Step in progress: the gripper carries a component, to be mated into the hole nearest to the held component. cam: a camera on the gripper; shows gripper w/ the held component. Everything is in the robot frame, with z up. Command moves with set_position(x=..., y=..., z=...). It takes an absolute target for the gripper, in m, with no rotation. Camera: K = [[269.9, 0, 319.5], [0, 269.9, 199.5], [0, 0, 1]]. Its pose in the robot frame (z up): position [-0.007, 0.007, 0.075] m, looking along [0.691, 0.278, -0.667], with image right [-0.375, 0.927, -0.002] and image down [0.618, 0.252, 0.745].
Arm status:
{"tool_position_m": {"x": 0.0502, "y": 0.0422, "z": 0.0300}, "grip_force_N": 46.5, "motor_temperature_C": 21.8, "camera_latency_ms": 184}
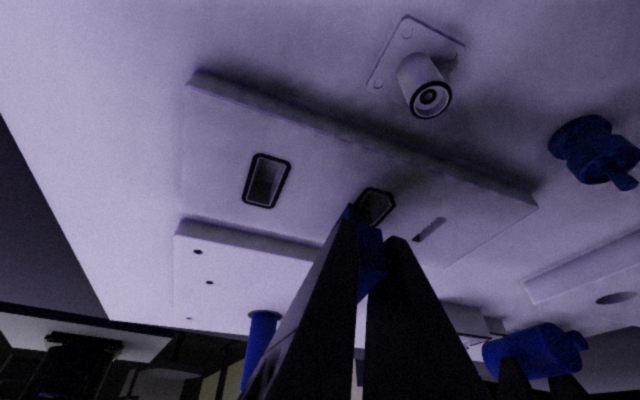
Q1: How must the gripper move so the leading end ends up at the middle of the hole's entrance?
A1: set_position(x=0.0439, y=0.0470, z=0.0287)

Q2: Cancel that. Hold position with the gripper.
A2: set_position(x=0.0502, y=0.0422, z=0.0300)
